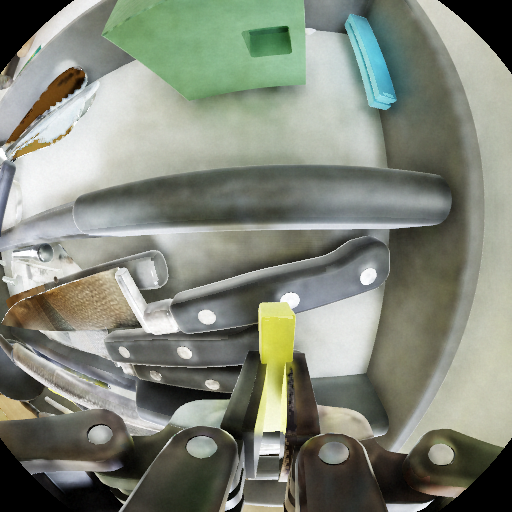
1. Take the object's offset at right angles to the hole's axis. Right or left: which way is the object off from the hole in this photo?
It's off to the left.
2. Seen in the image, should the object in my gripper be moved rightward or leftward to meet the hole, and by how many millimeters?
Rightward, 0.9 mm
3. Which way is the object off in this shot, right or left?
It's off to the left.
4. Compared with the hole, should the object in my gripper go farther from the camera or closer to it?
It should go farther from the camera.
